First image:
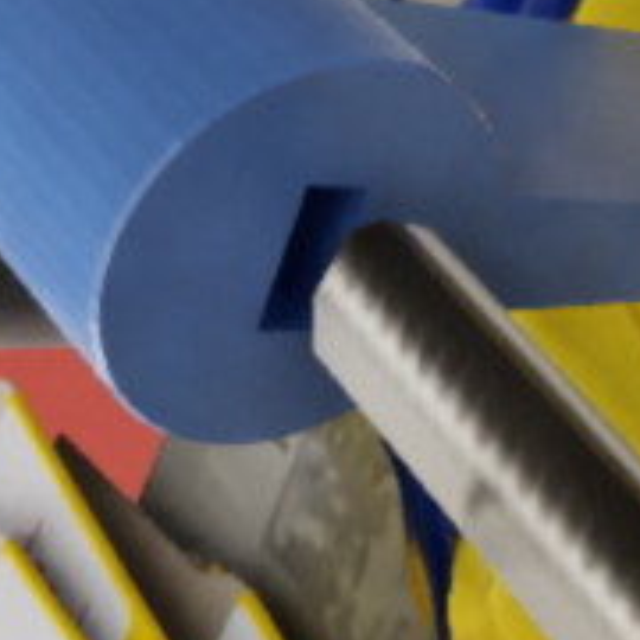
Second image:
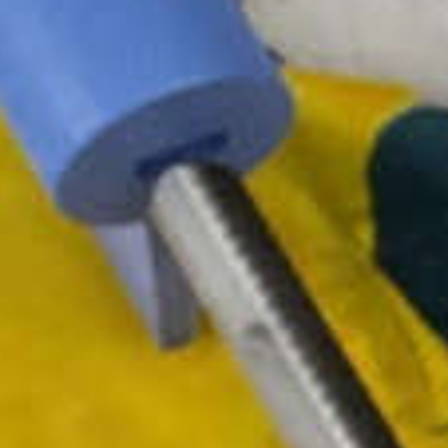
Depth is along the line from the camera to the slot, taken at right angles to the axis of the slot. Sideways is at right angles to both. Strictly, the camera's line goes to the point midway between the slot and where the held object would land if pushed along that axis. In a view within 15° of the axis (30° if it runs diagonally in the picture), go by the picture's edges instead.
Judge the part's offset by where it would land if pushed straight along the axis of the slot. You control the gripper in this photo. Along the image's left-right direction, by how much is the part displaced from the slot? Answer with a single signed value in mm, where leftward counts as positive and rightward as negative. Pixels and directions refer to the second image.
+1 mm
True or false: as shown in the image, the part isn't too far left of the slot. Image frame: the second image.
False
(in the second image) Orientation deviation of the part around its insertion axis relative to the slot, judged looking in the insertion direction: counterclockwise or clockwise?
clockwise
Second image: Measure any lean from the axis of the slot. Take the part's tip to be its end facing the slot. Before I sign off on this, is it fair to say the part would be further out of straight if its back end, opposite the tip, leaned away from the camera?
No
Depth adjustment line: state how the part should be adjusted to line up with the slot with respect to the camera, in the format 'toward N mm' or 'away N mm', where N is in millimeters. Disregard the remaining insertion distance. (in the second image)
toward 3 mm
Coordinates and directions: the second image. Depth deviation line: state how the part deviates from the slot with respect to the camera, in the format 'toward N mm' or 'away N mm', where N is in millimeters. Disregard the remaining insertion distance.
away 3 mm
